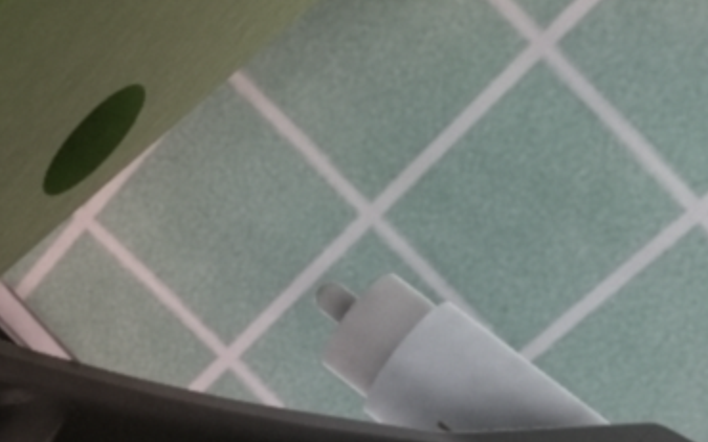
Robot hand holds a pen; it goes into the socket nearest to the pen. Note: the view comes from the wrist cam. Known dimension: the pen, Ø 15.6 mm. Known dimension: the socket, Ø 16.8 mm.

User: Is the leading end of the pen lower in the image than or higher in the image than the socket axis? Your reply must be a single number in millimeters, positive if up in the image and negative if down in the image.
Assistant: 3.0

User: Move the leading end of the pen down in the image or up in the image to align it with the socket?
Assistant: down
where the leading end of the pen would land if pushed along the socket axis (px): [108, 117]

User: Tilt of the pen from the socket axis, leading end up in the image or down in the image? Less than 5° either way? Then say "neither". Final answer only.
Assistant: neither
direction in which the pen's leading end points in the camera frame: [-0.79, -0.58, 0.17]
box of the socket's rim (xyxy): [42, 83, 145, 195]
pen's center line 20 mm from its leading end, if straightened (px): [453, 396]
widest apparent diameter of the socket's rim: 145 px
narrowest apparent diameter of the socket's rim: 44 px
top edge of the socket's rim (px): [143, 86]
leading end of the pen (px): [318, 288]

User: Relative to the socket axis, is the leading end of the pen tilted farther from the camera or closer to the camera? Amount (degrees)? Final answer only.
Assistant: farther, 11°
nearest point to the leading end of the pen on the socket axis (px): [303, 308]
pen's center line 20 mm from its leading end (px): [454, 392]
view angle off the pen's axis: 74°
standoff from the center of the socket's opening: 31.1 mm
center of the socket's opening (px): [95, 140]

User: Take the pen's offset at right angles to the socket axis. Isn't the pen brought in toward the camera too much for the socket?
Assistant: Yes

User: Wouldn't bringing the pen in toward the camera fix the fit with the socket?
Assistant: No
